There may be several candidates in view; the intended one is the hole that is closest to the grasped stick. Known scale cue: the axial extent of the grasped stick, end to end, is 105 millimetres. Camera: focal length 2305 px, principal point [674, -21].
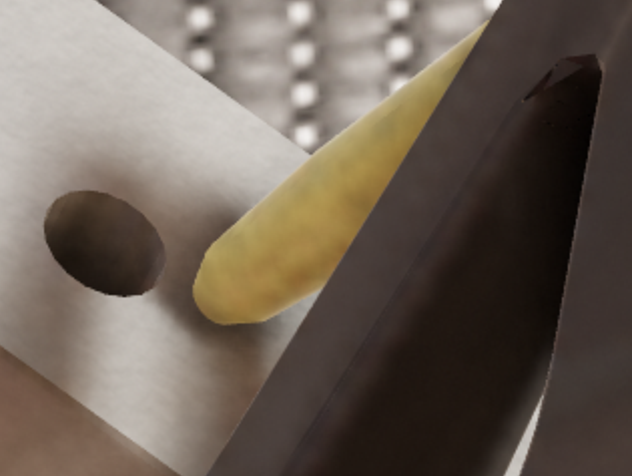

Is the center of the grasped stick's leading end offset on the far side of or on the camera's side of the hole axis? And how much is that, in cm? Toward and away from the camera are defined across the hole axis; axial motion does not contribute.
Camera's side, 0.12 cm
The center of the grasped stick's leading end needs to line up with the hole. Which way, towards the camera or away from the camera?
Away
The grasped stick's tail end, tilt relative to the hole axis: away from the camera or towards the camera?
Towards
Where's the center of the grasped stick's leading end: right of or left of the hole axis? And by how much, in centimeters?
Right, 0.69 cm
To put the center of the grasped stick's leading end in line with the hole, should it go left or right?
Left
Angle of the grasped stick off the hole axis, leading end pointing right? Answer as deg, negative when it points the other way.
-12.8
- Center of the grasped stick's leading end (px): [216, 299]
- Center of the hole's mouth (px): [105, 242]
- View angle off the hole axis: 36.6°
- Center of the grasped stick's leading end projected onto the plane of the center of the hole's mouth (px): [207, 314]
